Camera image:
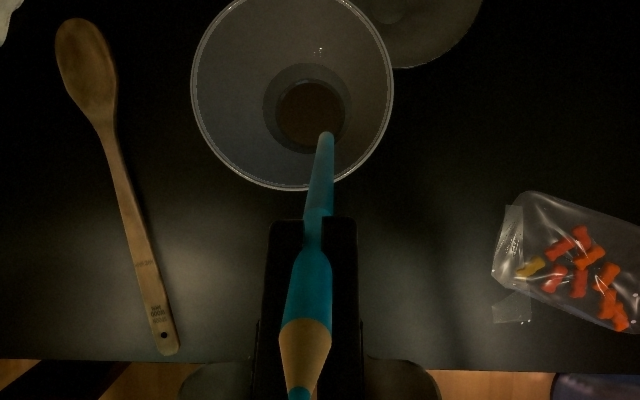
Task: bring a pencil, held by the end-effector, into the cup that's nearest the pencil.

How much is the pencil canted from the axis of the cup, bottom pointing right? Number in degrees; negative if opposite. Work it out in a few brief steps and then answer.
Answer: Bottom at [326, 138]
50 mm back along its center line: [324, 162]
If it were straight, that would be at [324, 137]
The difference has a component of 0.3 px left
At about 2.72 px/mm, that's 0.3 / 2.72 = 0.1 mm
Its top leans asin(0.1 / 50) = 0° that way
So: 0
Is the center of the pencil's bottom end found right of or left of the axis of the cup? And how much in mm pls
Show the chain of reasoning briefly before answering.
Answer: Bottom at [326, 138], cup at [291, 89]
Gap along the axis ≈ 3.6 mm
Pushed straight in, it lands at [326, 138]
Its miss has a component of 35.3 px right
Scale that way ≈ 2.07 px/mm
Offset = 35.3 / 2.07 = 17.1 mm
So: right, 17.1 mm
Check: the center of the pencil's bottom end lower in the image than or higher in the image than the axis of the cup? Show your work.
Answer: Bottom at [326, 138], cup at [291, 89]
Gap along the axis ≈ 3.6 mm
Pushed straight in, it lands at [326, 138]
Its miss has a component of 49.4 px down in the image
Scale that way ≈ 2.11 px/mm
Offset = 49.4 / 2.11 = 23.4 mm
So: lower
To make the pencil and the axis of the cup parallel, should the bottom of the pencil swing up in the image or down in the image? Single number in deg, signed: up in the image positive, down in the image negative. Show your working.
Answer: Bottom at [326, 138]
50 mm back along its center line: [324, 162]
If it were straight, that would be at [324, 137]
The difference has a component of 24.8 px down in the image
At about 2.73 px/mm, that's 24.8 / 2.73 = 9.1 mm
Its top leans asin(9.1 / 50) = 10° that way, so its bottom points up in the image
So: -10
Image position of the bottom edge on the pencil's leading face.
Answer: [326, 146]
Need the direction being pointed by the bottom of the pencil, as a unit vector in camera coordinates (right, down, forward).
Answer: [0.03, -0.30, 0.95]
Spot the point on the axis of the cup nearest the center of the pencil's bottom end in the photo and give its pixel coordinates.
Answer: [290, 88]
